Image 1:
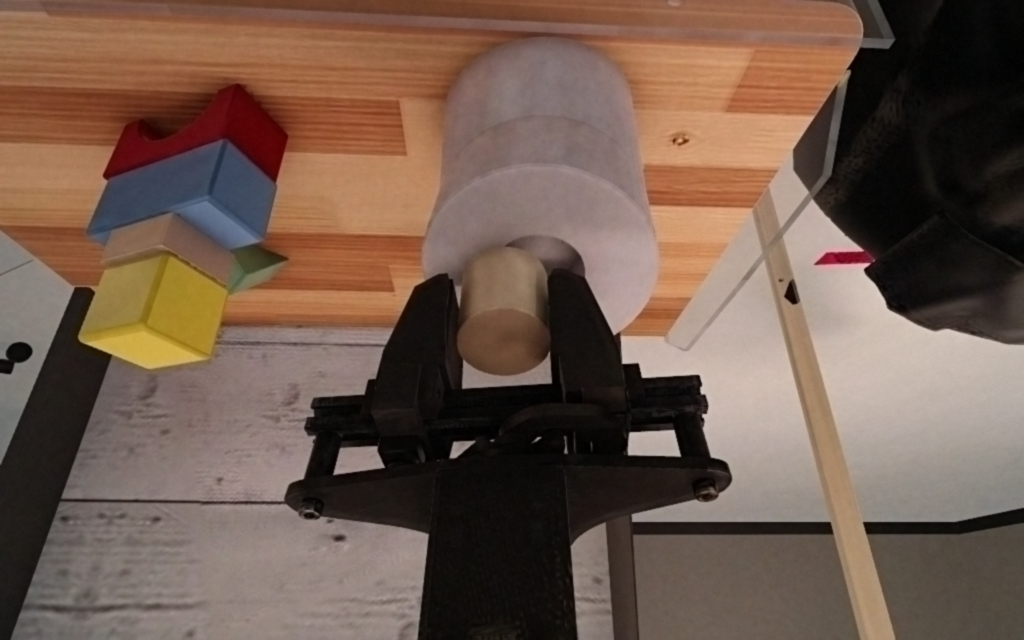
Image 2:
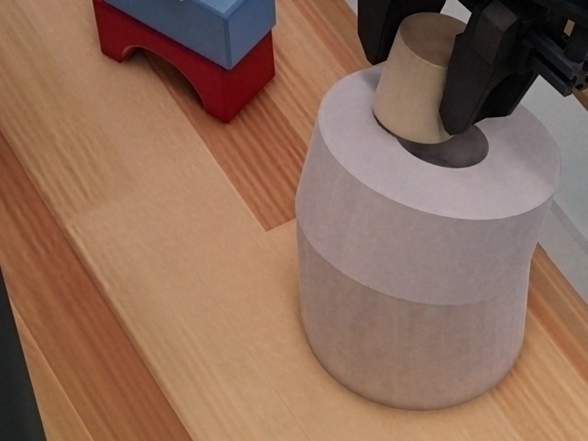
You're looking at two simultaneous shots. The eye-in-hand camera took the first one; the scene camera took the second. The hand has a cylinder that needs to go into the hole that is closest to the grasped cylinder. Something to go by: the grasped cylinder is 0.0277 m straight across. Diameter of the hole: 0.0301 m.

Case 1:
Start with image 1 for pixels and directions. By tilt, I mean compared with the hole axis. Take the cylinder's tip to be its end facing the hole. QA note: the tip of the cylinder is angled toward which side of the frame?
Left

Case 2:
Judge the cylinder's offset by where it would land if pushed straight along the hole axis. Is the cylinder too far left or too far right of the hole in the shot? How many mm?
Left, 11 mm

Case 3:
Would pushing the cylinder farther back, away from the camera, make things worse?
Yes

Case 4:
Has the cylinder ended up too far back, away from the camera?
Yes
